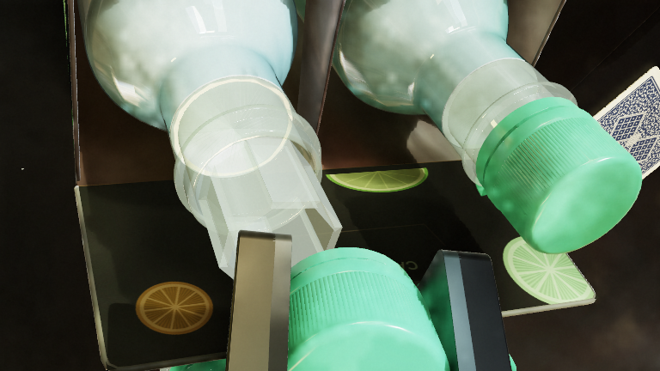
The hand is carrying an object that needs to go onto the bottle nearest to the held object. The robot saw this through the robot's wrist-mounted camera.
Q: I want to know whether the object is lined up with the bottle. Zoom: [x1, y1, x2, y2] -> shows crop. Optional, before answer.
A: [70, 11, 430, 371]
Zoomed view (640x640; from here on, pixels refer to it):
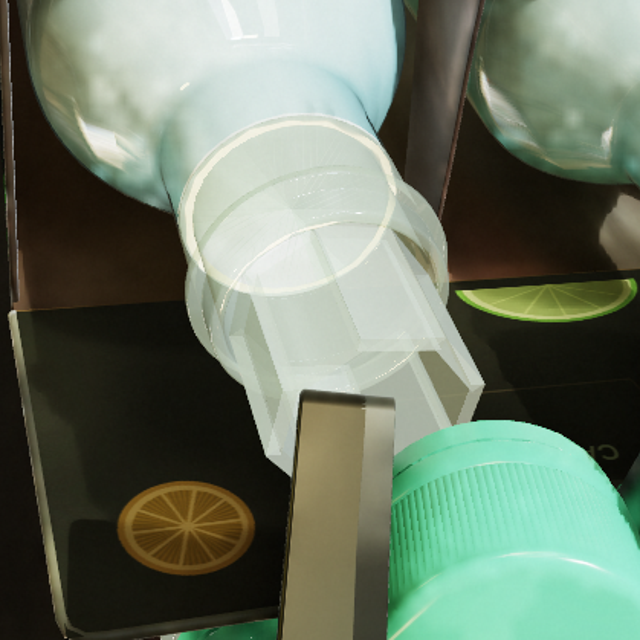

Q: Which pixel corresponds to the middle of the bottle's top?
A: (377, 419)

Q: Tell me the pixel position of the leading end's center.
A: (485, 540)

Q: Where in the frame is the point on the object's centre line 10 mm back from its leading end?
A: (501, 610)

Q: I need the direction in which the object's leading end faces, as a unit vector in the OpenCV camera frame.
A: [-0.11, -0.39, 0.91]

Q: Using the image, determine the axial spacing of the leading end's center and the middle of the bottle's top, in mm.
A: 9.7

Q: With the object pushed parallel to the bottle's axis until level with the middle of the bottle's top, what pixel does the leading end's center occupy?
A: (449, 460)

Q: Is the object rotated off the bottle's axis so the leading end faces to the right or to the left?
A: right

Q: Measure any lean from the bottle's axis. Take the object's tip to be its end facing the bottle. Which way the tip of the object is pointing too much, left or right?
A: It points too much to the right.

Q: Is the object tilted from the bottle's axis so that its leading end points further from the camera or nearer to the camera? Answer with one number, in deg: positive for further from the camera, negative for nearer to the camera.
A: 22

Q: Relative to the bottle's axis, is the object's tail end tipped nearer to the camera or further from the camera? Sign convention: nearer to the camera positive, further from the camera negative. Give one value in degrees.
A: 22

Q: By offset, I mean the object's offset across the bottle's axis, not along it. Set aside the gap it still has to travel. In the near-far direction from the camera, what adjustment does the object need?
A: Move it nearer the camera.

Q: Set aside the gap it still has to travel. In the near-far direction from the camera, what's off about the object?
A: It's too far from the camera.

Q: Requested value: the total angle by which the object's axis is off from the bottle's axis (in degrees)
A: 23
